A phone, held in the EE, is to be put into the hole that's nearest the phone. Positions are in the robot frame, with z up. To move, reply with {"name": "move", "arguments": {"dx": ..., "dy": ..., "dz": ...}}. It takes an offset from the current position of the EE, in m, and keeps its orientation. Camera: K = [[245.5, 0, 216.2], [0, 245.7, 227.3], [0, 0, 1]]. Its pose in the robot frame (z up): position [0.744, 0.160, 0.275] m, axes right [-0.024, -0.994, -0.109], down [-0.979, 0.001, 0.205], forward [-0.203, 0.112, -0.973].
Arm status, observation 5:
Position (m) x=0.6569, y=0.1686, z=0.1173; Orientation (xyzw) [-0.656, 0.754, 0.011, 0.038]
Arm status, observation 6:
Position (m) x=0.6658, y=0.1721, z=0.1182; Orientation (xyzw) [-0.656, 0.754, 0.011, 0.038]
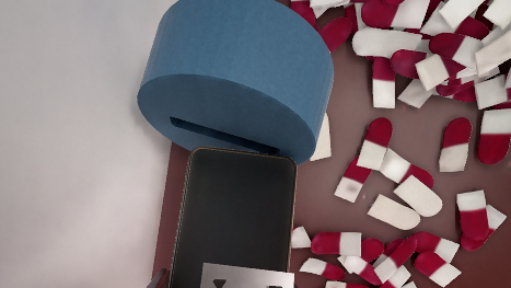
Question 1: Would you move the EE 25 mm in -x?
{"name": "move", "arguments": {"dx": -0.0250, "dy": 0.0000, "dz": 0.0000}}

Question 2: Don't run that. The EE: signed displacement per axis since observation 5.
x=0.0089, y=0.0035, z=0.0009
